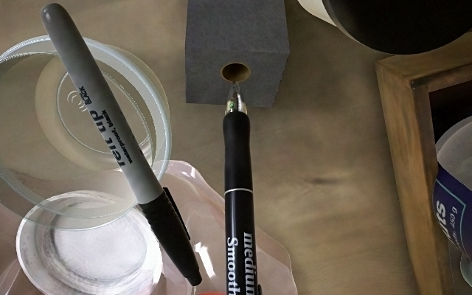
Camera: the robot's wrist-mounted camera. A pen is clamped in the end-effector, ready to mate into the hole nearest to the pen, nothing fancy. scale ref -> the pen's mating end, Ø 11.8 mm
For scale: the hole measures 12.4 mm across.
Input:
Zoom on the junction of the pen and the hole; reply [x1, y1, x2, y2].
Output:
[180, 30, 310, 160]
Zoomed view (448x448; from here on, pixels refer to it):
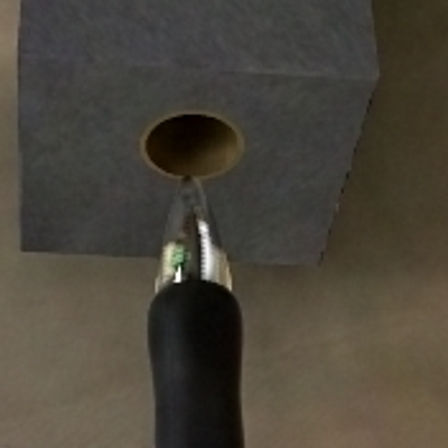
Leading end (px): [189, 180]
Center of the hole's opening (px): [192, 146]
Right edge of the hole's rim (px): [238, 145]
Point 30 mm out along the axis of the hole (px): [195, 334]
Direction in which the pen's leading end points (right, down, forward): [-0.03, -0.89, 0.45]
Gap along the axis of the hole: 8.2 mm
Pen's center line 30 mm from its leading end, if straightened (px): [193, 380]
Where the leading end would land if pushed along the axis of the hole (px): [189, 132]

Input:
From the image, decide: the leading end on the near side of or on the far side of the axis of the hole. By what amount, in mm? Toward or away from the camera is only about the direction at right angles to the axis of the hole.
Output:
Near side, 2.8 mm

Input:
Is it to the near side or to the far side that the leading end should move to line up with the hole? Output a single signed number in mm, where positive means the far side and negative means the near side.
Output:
2.8

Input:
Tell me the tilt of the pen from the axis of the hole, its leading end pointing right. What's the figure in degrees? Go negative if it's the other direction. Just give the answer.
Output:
-1

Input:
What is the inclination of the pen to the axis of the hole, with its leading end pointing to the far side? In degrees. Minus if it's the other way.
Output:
-3

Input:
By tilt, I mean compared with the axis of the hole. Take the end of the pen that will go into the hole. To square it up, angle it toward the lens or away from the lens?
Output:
Away from the lens
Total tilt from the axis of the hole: 3 degrees
